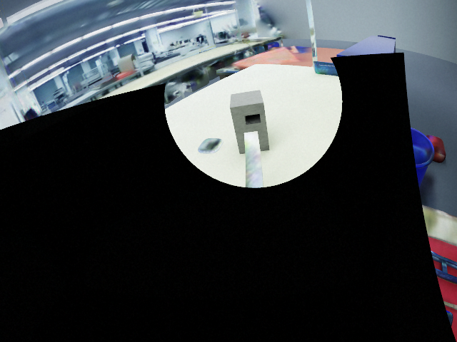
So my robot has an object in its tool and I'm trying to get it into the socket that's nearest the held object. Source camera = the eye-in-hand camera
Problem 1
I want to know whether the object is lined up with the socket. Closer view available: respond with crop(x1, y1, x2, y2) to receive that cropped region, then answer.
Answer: crop(190, 80, 290, 180)
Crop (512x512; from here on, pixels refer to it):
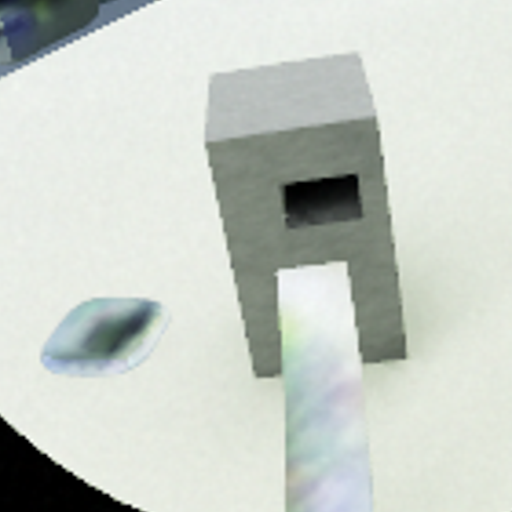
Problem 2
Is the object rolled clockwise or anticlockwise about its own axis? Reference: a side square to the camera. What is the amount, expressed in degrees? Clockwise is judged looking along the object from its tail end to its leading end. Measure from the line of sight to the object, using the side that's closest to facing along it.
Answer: 2° anticlockwise
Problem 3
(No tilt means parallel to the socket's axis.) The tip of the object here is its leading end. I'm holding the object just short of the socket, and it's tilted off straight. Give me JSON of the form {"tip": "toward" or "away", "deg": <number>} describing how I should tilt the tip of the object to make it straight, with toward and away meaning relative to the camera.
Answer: {"tip": "away", "deg": 6}
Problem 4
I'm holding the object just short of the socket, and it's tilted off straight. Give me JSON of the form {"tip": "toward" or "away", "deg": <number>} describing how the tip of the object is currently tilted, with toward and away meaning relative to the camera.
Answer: {"tip": "toward", "deg": 6}
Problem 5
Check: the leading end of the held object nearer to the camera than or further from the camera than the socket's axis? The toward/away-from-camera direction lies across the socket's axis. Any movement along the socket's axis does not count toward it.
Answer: Nearer
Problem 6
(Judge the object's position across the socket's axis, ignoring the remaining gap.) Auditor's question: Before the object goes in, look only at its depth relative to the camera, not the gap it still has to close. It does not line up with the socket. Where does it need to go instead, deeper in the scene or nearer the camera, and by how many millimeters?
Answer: Deeper in the scene, 5.7 mm
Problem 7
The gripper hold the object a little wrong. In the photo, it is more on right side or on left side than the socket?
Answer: Left side
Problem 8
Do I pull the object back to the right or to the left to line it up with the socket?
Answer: right
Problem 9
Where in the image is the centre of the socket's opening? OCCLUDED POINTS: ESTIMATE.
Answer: (321, 201)
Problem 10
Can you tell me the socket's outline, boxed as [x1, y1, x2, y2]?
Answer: [278, 173, 363, 229]
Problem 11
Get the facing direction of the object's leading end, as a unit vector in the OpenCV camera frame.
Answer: [0.02, -0.70, 0.71]
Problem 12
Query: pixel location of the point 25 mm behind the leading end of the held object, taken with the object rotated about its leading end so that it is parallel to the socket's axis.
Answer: (319, 341)
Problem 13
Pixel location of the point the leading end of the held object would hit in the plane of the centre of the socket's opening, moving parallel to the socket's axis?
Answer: (303, 183)
